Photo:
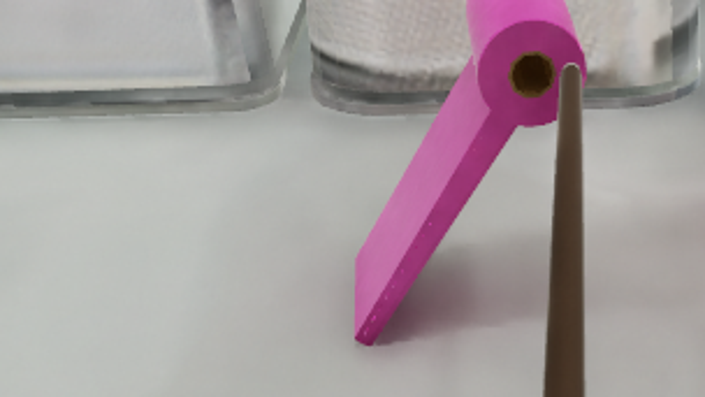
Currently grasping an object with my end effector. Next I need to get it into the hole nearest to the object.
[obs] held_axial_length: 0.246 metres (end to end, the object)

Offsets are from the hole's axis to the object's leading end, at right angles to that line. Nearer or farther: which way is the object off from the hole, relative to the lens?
Nearer
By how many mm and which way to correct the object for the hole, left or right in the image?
7.3 mm left
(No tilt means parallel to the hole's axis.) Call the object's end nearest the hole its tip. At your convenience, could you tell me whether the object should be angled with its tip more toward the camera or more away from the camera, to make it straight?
Away
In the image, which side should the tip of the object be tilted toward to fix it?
Left
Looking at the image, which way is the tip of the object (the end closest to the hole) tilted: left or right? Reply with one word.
right
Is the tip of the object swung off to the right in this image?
Yes.
